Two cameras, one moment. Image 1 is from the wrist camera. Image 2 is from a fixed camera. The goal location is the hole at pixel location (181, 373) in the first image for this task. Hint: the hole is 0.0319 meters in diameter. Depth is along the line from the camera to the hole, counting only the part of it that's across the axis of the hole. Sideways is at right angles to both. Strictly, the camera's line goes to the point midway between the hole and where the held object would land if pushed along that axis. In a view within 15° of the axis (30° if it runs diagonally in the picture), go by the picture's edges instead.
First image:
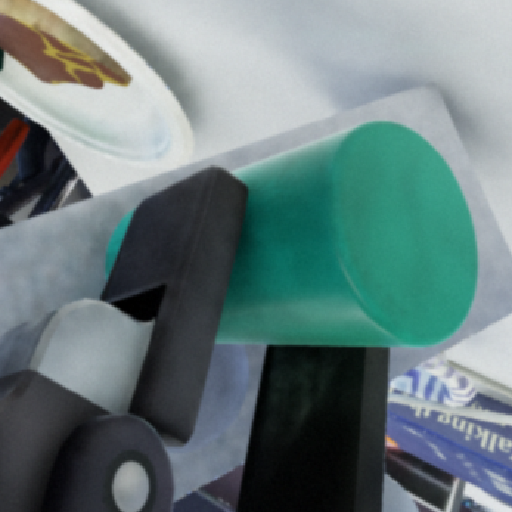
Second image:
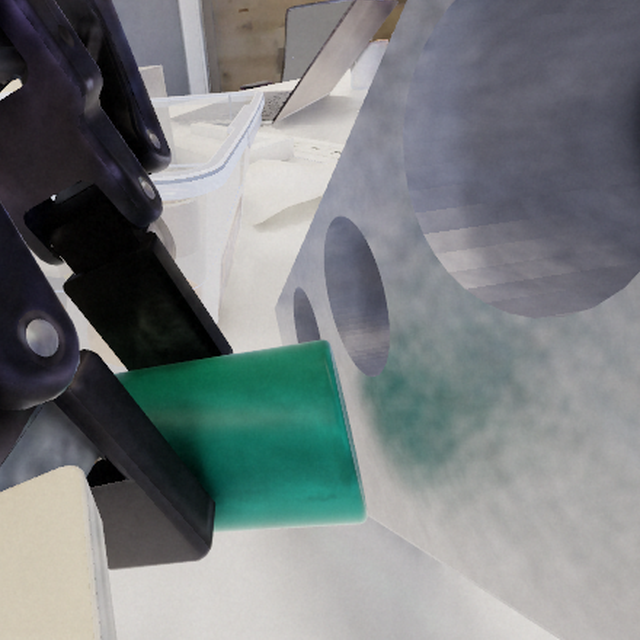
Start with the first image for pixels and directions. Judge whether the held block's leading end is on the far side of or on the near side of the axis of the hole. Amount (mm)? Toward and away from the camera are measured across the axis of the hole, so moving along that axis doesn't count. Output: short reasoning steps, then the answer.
The first image: leading end at (165, 269), hole at (181, 373)
The second image: leading end at (347, 421), hole at (350, 293)
Let g be the gap along the axis, d the offset away from the first image's camera, and s the offset downward in the first image
s ≈ -20.2 mm
In the first image it looks -11.6 mm out along the axis: 0.32 g + 0.92 d + 0.22 s = -11.6
In the second image it looks 5.3 mm out along the axis: 0.94 g + 0.31 d - 0.11 s = 5.3
Solving: g = 6.6 mm, d = -10.1 mm
=> 10.1 mm to the near side
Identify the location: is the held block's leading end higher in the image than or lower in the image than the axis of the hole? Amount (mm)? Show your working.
Leading end at (165, 269), hole at (181, 373)
Gap along the axis ≈ 6.5 mm
Pushed straight in, it lands at (157, 269)
Its miss has a component of 95.7 px toward the top of the picture
Scale that way ≈ 4.73 px/mm
Offset = 95.7 / 4.73 = 20.2 mm
=> 20.2 mm higher
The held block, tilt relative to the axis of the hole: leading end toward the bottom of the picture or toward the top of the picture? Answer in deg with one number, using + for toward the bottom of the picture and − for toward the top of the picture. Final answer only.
7
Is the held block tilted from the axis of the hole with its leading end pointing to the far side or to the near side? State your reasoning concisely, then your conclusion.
If it were straight, the held block would be seen about 16° from end-on
It's seen about 32° from end-on
Its back end leans 32 - 16 = 16° to the far side, so its leading end points to the near side
=> Near side
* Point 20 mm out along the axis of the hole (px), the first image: (212, 388)
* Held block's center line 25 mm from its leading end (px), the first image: (239, 257)
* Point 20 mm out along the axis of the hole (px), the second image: (253, 308)
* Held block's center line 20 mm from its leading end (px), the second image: (242, 434)
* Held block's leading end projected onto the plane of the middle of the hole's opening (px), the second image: (381, 416)
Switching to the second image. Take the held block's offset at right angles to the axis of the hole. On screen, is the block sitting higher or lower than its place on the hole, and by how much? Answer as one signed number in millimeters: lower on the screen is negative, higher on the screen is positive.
-22.5 mm
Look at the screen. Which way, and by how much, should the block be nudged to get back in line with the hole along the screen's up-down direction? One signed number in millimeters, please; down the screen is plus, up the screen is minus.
-22.5 mm
